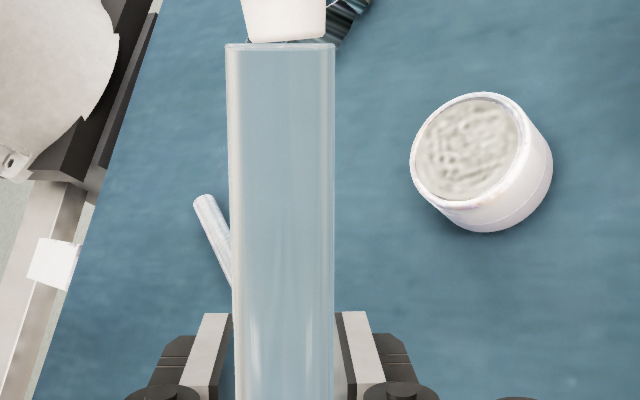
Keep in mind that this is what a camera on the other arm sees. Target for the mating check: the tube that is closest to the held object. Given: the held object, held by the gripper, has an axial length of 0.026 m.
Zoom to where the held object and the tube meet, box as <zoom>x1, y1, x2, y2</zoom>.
<zoom>160, 0, 370, 210</zoom>
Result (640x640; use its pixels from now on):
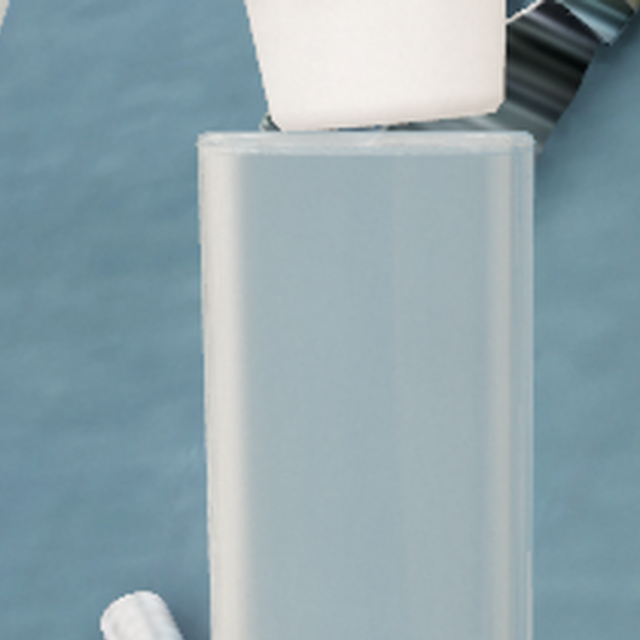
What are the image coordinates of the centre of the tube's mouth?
[366, 132]
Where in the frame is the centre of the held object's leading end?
[388, 121]
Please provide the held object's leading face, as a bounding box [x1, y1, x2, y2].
[272, 110, 505, 132]
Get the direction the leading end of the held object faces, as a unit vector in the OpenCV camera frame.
[0.09, 0.98, 0.19]
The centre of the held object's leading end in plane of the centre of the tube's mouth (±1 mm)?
Yes
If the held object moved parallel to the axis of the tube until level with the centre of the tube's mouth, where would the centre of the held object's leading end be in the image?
[389, 132]
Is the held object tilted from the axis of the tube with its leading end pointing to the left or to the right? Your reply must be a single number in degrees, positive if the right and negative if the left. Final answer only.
5.1
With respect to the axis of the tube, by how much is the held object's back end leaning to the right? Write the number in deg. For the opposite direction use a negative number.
-5.1
